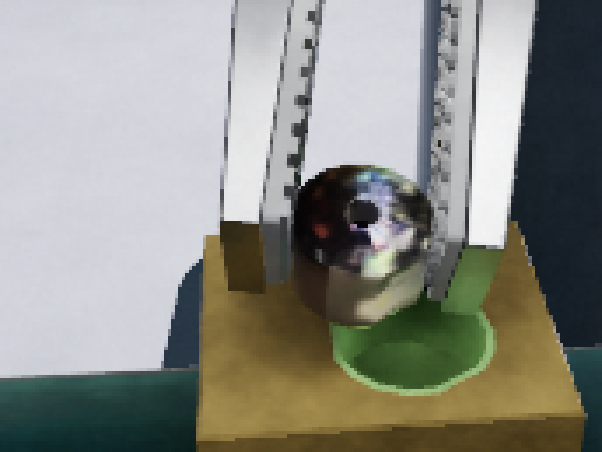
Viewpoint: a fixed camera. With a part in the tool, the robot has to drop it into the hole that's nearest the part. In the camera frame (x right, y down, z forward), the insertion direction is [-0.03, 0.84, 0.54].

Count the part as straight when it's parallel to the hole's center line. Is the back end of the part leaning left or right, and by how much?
Right, 4°
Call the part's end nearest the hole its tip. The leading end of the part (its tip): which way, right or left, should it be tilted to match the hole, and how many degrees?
Right, 4°
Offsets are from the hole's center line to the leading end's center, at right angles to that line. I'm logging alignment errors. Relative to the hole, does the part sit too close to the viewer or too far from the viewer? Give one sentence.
It sits too far from the viewer.
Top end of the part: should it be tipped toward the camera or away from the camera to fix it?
away
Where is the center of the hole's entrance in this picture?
(411,336)
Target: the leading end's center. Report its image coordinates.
(353,288)
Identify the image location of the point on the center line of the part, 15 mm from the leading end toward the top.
(362,221)
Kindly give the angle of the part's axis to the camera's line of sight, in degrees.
36°
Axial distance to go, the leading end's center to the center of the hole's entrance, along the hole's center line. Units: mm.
4 mm
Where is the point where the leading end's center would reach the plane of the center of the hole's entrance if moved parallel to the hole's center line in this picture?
(353,310)
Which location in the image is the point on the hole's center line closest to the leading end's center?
(412,313)
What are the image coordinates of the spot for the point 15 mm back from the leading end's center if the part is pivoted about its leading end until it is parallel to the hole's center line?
(354,199)
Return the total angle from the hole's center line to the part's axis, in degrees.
16°
